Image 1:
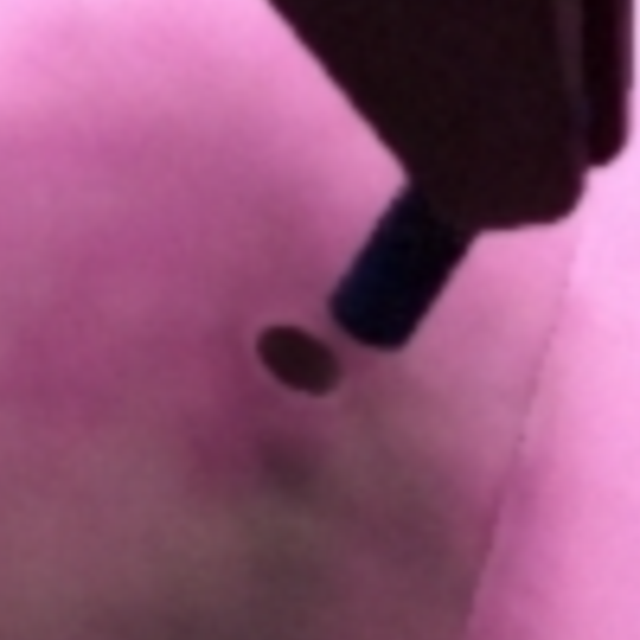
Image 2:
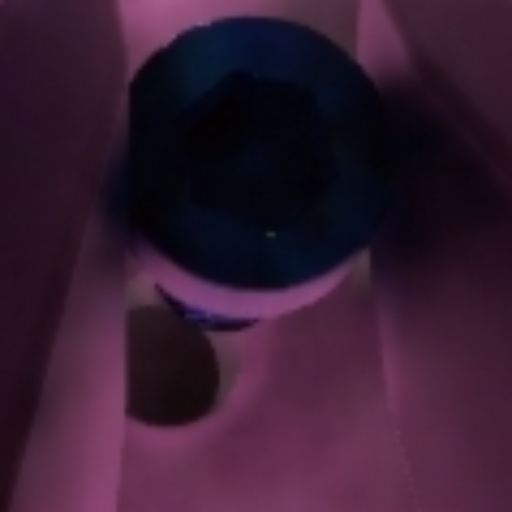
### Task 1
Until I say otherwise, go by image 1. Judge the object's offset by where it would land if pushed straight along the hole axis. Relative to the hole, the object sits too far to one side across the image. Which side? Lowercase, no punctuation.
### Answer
right
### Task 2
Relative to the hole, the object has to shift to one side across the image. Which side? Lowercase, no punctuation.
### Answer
left
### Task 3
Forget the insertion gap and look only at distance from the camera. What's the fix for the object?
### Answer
Move it away from the camera.
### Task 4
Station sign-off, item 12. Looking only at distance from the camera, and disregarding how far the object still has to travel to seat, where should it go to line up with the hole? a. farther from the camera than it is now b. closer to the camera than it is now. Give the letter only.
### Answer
a
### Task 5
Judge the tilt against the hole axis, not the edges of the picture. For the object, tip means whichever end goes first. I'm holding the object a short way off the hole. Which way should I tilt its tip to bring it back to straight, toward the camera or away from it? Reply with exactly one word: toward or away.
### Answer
away
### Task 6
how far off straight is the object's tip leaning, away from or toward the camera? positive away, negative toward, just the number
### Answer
-2°
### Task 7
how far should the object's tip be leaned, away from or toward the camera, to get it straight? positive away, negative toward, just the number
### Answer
+2°
